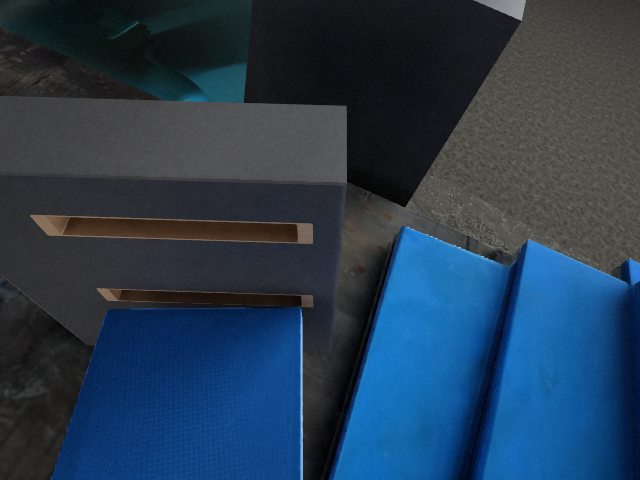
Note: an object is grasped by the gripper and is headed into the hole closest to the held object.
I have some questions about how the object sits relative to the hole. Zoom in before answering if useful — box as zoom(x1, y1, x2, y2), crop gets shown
zoom(40, 120, 400, 480)
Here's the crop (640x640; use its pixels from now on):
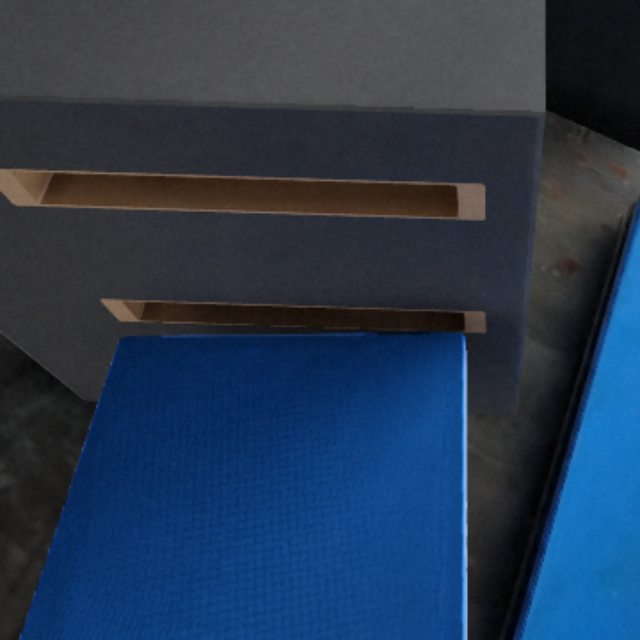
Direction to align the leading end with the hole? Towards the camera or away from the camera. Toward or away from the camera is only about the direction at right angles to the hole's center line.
Away
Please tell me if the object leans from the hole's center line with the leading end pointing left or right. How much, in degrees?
Left, 1 degree
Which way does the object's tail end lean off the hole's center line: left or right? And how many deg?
Right, 1 degree
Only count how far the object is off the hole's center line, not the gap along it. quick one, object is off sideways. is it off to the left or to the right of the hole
to the right
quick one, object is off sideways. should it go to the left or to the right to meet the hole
to the left
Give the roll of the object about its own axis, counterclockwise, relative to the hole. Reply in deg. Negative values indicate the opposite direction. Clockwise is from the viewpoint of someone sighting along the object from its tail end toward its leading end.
1
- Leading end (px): (298, 338)
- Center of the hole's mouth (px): (297, 316)
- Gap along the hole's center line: 6.2 mm
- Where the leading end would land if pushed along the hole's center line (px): (303, 310)
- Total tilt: 1 degree
